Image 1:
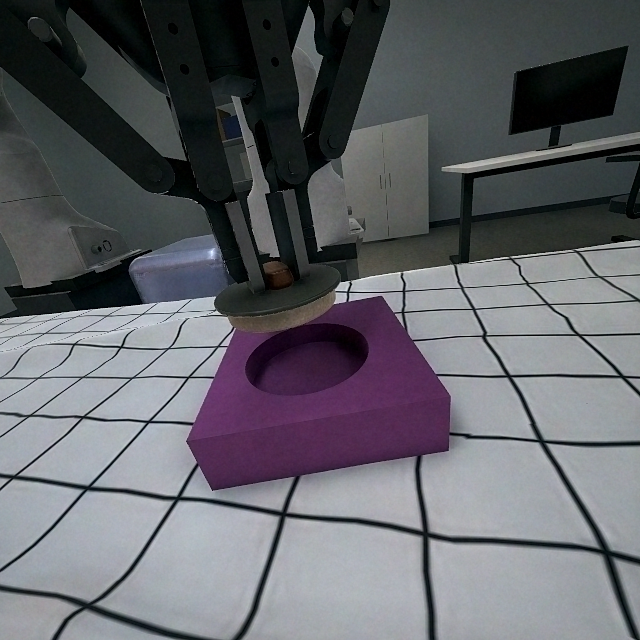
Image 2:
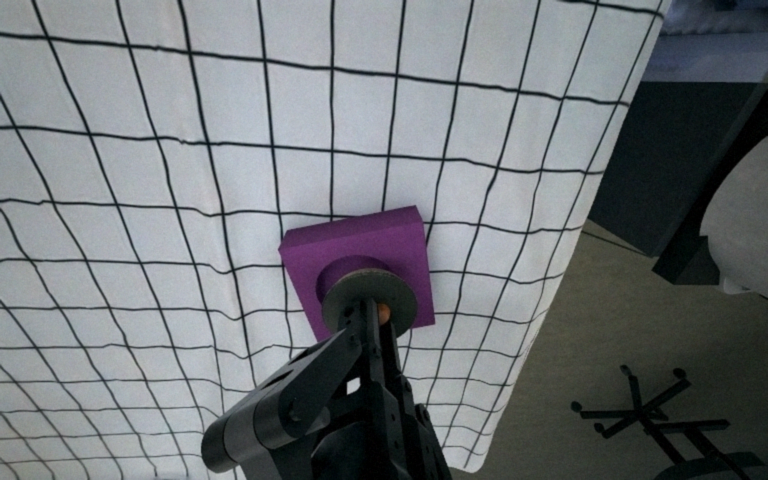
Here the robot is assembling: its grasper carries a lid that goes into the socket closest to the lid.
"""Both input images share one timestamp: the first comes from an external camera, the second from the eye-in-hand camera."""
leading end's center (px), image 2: (369, 300)
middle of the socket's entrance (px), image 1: (306, 352)
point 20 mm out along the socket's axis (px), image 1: (298, 317)
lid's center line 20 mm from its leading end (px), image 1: (273, 267)
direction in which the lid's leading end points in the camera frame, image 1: [0.18, 0.88, 0.43]
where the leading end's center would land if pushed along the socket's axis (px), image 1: (292, 345)

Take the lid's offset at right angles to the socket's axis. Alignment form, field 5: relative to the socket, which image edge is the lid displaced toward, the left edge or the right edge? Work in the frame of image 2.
Right edge

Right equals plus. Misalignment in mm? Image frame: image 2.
8.4 mm
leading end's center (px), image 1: (283, 306)
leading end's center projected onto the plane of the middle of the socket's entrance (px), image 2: (368, 279)

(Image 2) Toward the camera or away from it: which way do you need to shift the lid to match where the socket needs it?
Away

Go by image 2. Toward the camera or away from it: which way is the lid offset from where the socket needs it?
Toward
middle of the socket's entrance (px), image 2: (357, 289)
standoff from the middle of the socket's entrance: 22.4 mm
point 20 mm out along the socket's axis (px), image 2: (357, 308)

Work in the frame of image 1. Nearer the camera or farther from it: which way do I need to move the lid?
Nearer the camera.

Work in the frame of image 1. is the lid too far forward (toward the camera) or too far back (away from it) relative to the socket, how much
too far back, 10.8 mm
